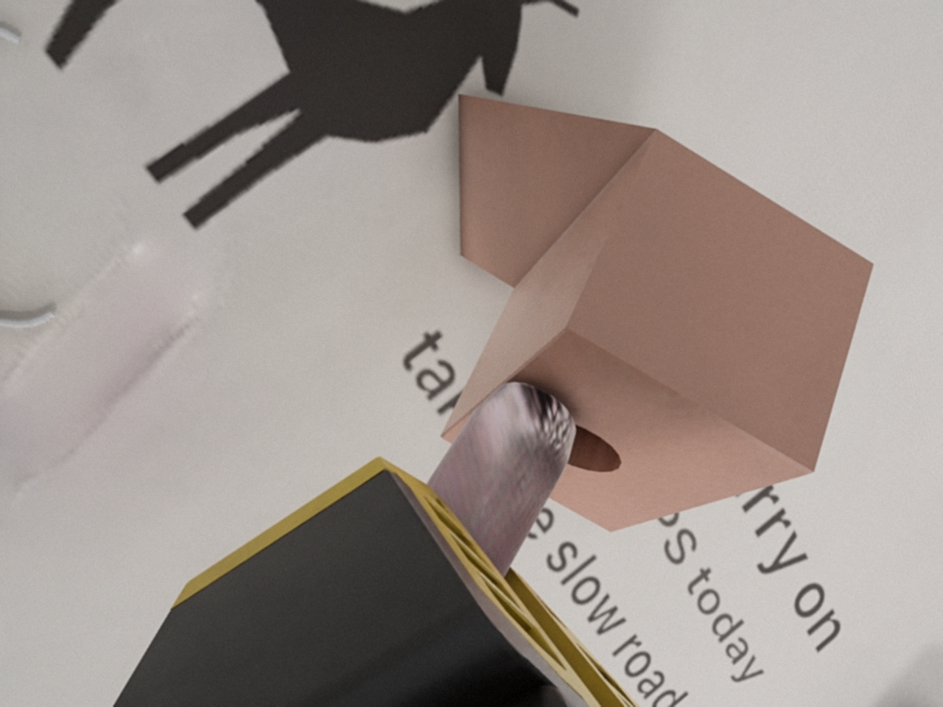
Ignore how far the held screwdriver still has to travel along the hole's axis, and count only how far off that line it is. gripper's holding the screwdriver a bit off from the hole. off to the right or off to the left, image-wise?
to the left

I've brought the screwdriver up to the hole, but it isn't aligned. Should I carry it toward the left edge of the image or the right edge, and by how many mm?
The right edge, 8.2 mm

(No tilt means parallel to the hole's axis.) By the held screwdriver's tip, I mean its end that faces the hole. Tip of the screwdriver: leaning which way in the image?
Right

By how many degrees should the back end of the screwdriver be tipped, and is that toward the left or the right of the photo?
6°, toward the right.

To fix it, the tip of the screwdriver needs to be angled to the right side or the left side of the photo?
It needs to be angled to the left side.

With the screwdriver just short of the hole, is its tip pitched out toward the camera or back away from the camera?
Back away from the camera

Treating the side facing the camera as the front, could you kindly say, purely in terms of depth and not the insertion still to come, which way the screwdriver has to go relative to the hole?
Toward the back
